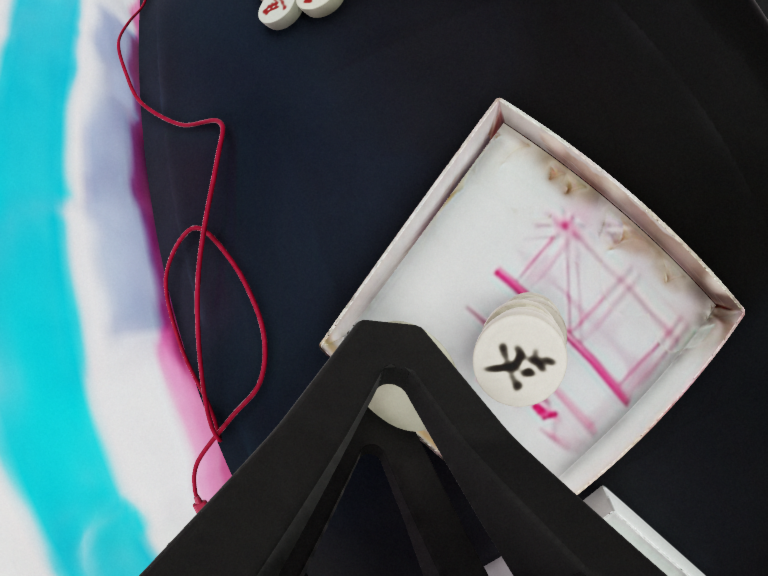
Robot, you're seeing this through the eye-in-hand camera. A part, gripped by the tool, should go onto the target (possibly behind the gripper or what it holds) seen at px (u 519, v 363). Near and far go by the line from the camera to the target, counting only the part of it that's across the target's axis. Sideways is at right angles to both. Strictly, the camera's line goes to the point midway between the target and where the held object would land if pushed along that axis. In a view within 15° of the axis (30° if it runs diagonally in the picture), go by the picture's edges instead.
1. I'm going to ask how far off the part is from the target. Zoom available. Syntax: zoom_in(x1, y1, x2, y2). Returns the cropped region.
zoom_in(210, 150, 610, 550)
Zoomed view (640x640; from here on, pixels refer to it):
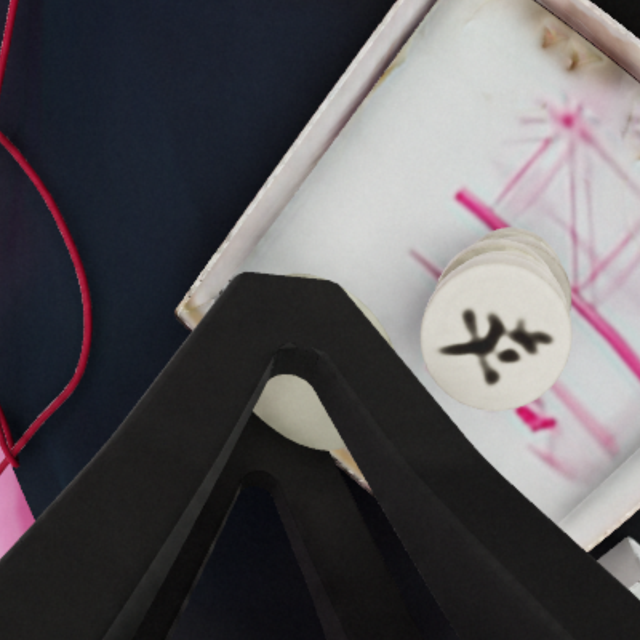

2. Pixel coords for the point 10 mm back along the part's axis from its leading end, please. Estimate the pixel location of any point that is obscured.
(287, 382)

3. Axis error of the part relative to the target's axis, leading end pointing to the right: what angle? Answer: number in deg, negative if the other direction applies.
7

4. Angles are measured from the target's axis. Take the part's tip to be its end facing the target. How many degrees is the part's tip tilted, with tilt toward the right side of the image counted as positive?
7°

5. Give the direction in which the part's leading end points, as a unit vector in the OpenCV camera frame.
[0.60, -0.42, 0.68]

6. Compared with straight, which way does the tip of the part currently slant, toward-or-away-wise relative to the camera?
Toward the camera

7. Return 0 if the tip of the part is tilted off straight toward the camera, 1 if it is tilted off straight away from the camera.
0

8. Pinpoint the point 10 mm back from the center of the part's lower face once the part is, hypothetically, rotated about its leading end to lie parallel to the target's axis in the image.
(304, 365)

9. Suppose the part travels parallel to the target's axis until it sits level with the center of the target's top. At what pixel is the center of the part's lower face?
(348, 323)

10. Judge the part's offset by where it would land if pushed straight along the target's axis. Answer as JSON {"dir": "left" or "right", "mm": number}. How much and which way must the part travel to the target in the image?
{"dir": "right", "mm": 24}

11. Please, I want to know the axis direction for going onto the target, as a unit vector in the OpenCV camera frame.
[0.37, -0.10, 0.92]

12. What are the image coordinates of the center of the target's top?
(495, 340)
